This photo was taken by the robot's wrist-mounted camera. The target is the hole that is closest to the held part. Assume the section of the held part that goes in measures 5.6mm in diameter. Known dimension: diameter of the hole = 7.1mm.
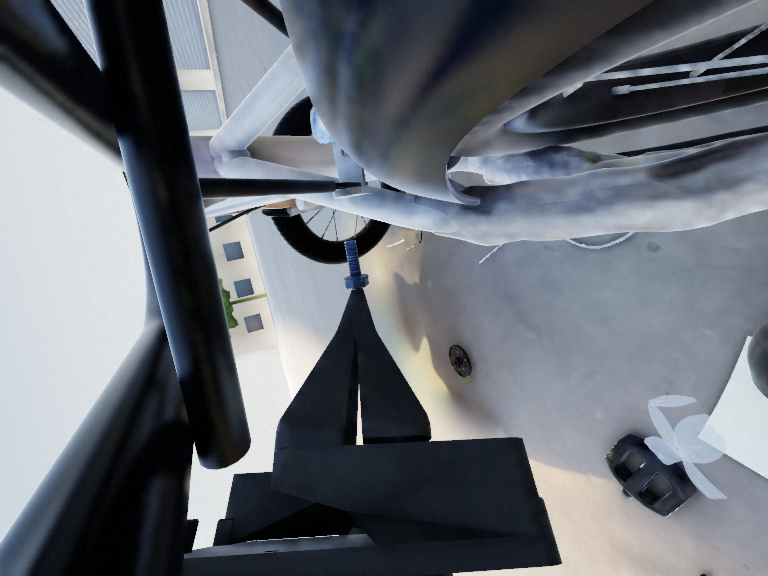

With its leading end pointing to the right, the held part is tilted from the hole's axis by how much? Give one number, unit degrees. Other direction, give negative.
0
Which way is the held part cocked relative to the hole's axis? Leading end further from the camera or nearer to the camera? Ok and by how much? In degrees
0°
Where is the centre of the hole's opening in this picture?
(347, 195)
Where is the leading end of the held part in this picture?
(349, 241)
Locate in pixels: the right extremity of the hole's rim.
(355, 194)
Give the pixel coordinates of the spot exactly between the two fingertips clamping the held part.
(357, 294)
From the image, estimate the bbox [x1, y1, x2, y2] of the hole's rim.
[339, 194, 355, 197]
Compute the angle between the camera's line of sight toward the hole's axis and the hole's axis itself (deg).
87°
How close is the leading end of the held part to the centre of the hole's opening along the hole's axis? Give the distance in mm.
20.3 mm
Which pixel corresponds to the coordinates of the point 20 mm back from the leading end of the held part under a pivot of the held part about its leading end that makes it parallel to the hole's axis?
(357, 282)
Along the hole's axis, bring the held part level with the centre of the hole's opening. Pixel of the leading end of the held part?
(342, 196)
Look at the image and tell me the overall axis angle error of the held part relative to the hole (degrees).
0°
